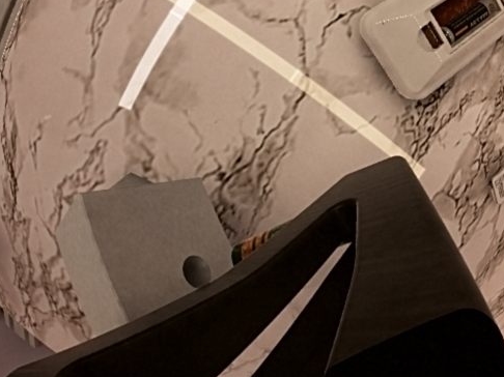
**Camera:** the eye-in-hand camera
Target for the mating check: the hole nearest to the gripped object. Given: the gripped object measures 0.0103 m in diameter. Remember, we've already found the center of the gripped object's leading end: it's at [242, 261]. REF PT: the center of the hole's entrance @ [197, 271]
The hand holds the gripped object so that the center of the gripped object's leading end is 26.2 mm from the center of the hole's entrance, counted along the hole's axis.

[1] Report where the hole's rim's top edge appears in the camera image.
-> [190, 255]

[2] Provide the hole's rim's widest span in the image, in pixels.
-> 35

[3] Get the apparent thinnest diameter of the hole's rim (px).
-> 27

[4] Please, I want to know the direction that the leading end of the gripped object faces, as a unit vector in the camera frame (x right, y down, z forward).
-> [-0.79, 0.46, 0.40]

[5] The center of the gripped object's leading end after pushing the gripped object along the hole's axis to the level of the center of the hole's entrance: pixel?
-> [190, 281]

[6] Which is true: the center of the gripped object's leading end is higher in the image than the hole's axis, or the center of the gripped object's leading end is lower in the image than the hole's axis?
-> lower

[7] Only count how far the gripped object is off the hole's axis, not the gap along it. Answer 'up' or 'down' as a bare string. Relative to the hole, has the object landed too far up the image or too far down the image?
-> down

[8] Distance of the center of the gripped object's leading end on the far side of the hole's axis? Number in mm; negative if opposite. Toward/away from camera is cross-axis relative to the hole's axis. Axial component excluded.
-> -4

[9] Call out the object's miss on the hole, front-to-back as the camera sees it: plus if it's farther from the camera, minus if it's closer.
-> -4 mm

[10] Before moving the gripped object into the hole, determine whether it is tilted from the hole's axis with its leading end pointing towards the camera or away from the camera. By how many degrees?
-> 1° away
